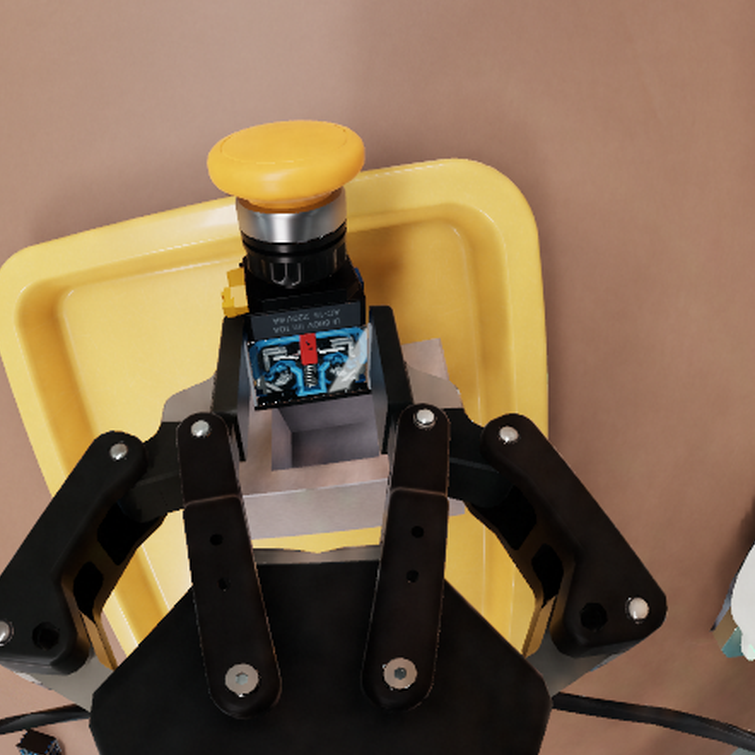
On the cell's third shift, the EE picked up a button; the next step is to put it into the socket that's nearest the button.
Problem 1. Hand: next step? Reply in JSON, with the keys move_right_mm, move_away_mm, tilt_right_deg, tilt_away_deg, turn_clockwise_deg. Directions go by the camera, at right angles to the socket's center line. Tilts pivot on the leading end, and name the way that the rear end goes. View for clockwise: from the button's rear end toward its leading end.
{"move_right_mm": -2.8, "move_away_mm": -2.5, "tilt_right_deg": -13, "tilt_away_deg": -8, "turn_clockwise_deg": 8}
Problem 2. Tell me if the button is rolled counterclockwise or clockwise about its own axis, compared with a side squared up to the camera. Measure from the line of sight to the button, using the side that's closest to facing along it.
Counterclockwise
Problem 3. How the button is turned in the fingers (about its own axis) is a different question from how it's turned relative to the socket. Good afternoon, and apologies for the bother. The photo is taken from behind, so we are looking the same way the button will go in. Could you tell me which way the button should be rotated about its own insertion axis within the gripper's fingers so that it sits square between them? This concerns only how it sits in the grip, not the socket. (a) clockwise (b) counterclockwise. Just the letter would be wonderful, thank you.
a
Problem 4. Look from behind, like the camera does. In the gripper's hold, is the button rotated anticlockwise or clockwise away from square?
It's rotated anticlockwise by 6 degrees.
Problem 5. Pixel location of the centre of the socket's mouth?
(322, 426)
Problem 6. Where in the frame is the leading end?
(307, 372)
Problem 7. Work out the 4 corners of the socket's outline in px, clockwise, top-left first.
(272, 399), (371, 383), (379, 456), (271, 471)
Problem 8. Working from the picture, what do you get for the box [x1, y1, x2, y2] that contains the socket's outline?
[271, 383, 379, 471]
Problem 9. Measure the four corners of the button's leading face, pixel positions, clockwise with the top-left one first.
(249, 352), (353, 337), (372, 394), (255, 411)
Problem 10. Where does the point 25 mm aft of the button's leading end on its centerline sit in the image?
(301, 310)
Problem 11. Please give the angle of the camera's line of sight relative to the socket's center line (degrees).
32
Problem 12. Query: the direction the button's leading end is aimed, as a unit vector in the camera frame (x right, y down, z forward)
[0.11, 0.76, 0.64]
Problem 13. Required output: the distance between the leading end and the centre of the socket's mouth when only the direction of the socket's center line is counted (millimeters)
30.1
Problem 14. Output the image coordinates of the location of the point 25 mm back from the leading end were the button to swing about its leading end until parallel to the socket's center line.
(286, 323)
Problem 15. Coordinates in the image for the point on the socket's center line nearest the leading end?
(302, 381)
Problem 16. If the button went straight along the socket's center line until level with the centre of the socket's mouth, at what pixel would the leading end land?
(327, 418)
